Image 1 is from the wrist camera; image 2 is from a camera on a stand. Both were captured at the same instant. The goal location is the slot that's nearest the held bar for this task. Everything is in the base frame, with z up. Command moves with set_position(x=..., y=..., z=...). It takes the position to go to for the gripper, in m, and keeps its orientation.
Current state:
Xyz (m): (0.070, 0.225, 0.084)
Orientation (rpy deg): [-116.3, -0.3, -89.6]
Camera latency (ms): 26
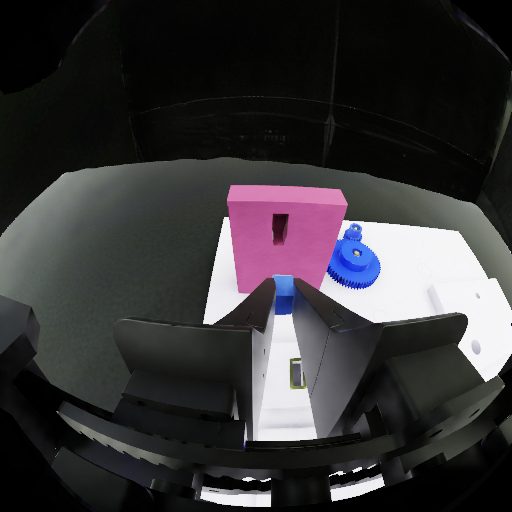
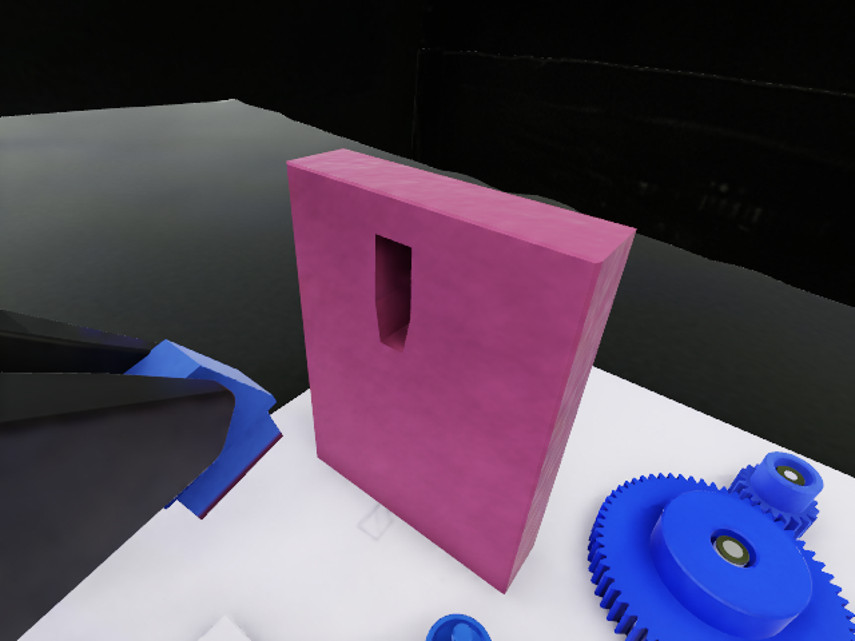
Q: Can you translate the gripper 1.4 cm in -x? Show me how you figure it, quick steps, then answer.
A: Now at (0.070, 0.225, 0.084)
Move by (-0.014, 0.000, 0.000)
x: 0.070 - 0.014 = 0.056
y: 0.225 + 0.000 = 0.225
z: 0.084 + 0.000 = 0.084
So: set_position(x=0.056, y=0.225, z=0.084)
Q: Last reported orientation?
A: [-116.3, -0.3, -89.6]
